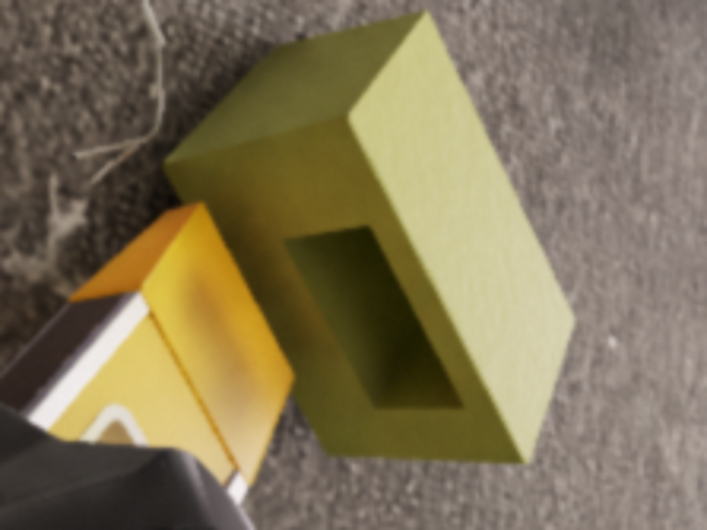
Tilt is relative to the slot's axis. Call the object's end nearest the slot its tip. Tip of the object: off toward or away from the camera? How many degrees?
Away, 4°
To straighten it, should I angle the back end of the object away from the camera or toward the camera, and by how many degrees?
Away from the camera, 4 degrees
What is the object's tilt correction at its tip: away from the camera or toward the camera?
The tip needs 4° toward the camera.
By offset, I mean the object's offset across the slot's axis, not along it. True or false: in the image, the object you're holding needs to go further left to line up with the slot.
False
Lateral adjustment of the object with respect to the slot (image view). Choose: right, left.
Right
